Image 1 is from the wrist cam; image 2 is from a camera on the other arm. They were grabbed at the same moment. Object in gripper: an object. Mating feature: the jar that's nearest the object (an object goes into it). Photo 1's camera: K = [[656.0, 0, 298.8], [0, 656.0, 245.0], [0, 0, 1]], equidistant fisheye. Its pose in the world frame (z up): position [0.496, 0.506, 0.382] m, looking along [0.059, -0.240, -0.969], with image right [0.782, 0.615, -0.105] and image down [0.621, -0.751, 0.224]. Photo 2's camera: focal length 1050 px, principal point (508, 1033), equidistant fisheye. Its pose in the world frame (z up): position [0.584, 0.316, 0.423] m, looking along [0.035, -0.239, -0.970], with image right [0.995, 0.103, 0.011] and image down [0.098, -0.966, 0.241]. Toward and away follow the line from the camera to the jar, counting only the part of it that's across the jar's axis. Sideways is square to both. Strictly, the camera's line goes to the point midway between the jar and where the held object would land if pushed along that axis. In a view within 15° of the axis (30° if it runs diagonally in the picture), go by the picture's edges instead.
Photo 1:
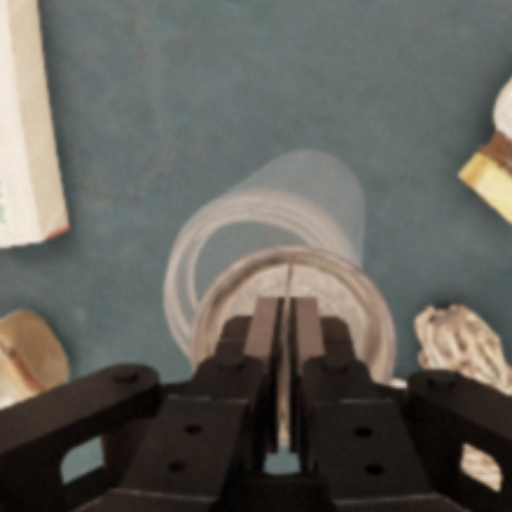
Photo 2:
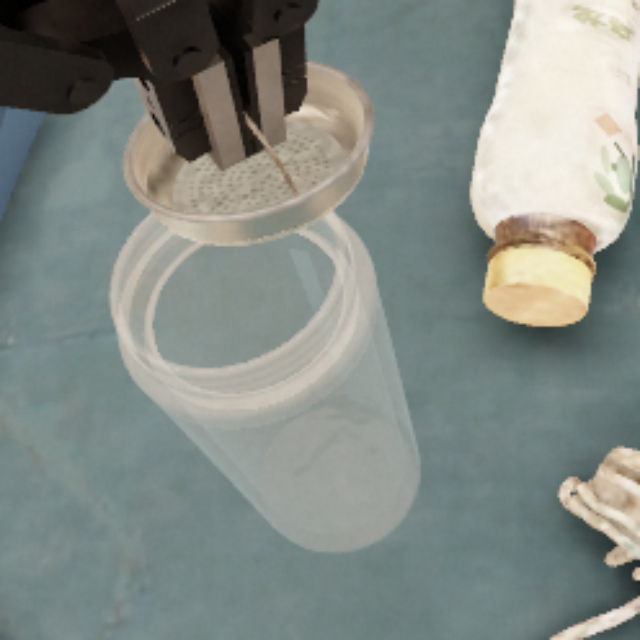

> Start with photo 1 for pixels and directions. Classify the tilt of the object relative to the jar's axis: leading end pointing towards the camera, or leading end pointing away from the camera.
Away

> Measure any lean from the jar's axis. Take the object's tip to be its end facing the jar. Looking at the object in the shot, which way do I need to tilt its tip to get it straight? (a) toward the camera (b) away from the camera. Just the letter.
a

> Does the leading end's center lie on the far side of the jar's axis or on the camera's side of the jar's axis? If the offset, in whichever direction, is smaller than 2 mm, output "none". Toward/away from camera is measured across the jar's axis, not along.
Camera's side

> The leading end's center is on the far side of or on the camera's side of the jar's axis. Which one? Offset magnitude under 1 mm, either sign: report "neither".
Camera's side

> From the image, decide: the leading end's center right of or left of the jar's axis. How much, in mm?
Right, 14.6 mm

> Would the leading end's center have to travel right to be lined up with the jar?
No
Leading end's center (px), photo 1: (293, 337)
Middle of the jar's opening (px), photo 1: (251, 305)
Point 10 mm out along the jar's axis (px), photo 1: (246, 315)
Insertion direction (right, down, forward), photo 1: [0.10, -0.22, 0.97]
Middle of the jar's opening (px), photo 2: (224, 269)
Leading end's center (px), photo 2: (259, 178)
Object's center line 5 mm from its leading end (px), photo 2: (254, 163)
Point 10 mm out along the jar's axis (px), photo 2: (214, 251)
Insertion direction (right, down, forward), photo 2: [-0.01, -0.24, 0.97]
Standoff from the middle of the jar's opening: 27.0 mm
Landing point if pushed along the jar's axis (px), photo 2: (282, 233)
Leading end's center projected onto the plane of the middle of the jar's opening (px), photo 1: (303, 306)

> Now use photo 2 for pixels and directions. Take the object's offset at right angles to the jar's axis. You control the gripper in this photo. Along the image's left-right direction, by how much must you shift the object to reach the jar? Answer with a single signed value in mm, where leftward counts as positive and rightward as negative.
+15.7 mm

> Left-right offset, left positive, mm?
-15.7 mm

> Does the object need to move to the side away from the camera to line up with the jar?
No

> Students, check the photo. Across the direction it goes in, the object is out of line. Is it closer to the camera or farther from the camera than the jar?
Farther
